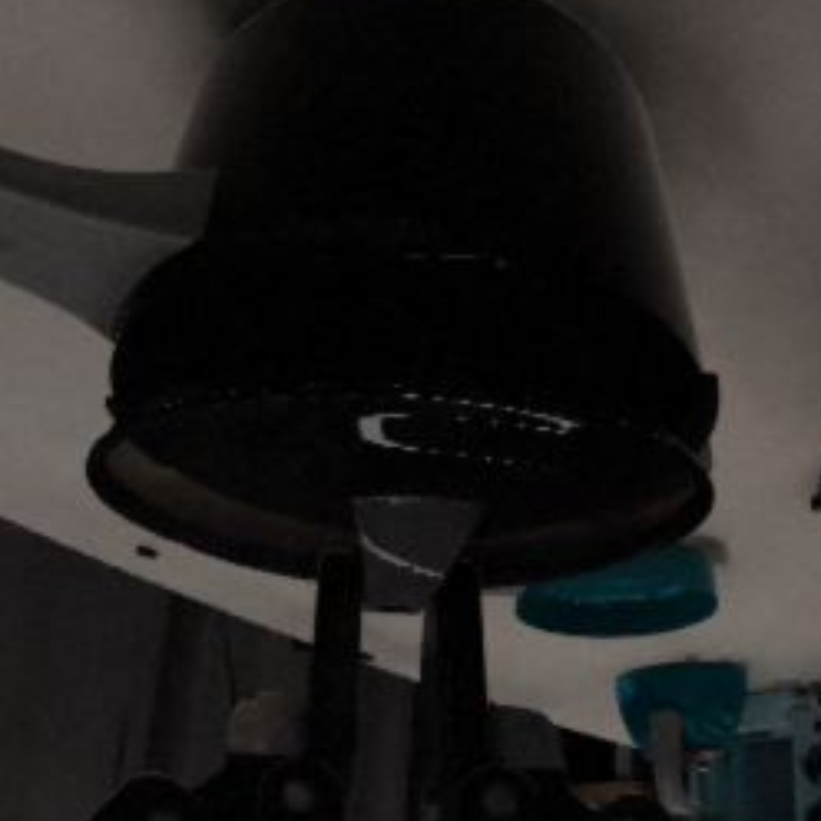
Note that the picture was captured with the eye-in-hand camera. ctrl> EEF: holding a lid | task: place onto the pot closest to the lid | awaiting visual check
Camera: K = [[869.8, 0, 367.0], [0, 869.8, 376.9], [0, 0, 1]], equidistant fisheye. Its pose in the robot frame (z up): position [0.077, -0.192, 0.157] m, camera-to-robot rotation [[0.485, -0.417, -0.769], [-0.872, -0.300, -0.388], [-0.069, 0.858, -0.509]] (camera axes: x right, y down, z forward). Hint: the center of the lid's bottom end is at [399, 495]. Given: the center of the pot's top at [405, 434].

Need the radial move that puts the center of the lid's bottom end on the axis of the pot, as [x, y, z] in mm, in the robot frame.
[-0.1, -0.7, 0.0]

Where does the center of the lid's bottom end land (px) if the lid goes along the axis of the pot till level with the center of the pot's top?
[402, 433]

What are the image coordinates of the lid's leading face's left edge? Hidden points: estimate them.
[115, 477]

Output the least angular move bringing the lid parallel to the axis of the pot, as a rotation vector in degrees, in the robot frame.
[-3, 5, 0]

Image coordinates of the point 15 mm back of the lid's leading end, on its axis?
[395, 574]

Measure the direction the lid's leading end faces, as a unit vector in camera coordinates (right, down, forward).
[0.06, -0.90, 0.42]

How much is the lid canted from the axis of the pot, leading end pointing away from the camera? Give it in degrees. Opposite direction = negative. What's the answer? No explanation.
-5.5

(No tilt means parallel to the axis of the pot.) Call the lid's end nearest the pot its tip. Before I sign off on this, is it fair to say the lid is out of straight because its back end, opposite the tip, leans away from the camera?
Yes

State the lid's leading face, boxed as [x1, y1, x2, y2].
[103, 364, 698, 562]

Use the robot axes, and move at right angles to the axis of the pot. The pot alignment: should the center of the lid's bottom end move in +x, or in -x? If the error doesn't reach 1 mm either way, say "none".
none

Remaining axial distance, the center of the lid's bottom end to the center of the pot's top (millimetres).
12.8 mm
